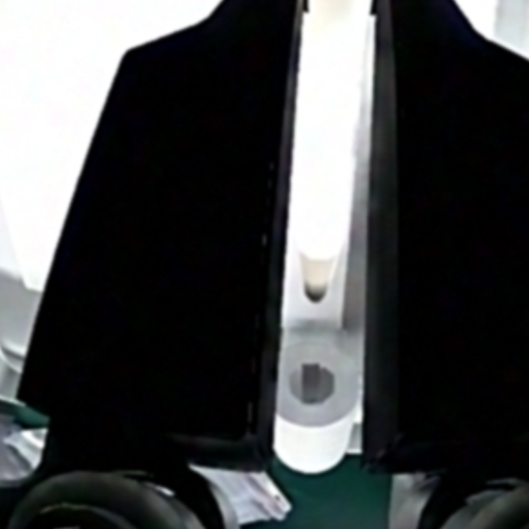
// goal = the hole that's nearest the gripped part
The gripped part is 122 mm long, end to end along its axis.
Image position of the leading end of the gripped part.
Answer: [315, 297]
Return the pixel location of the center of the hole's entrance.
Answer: [311, 383]
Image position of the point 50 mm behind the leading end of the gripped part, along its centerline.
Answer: [332, 38]
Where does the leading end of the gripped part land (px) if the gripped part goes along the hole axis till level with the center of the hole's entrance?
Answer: [313, 344]
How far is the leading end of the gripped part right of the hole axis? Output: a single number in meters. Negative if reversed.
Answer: +0.0002
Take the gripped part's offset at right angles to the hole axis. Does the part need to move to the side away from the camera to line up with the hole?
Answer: No
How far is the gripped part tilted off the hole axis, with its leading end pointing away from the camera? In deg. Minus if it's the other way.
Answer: -15
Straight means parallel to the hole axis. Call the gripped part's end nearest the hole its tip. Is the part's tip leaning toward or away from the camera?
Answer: It's leaning toward the camera.
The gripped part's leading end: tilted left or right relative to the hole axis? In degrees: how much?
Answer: Left, 1°
